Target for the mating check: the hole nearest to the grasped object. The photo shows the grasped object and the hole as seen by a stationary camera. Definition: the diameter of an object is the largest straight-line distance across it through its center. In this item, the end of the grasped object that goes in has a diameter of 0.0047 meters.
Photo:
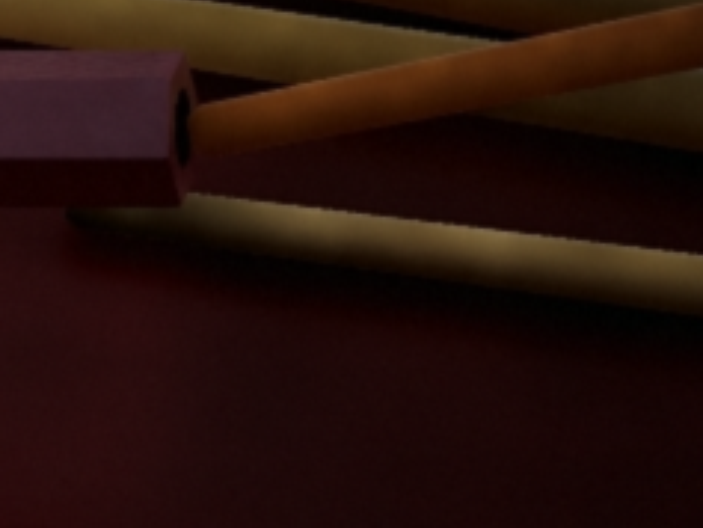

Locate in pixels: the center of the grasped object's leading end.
(192,134)

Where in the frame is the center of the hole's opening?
(183,128)

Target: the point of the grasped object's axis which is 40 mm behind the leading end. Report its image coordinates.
(690,37)

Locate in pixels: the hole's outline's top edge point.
(183,87)

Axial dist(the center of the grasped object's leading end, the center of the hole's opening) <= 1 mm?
Yes

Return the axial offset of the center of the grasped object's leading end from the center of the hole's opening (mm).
0.7 mm

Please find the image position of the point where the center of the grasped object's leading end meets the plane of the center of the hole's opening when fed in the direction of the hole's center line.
(184,134)

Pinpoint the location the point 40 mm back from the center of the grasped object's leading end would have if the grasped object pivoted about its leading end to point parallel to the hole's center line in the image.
(701,132)

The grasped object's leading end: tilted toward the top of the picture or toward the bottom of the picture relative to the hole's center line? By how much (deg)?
Down, 11°

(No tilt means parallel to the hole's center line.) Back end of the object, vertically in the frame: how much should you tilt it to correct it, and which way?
11°, down
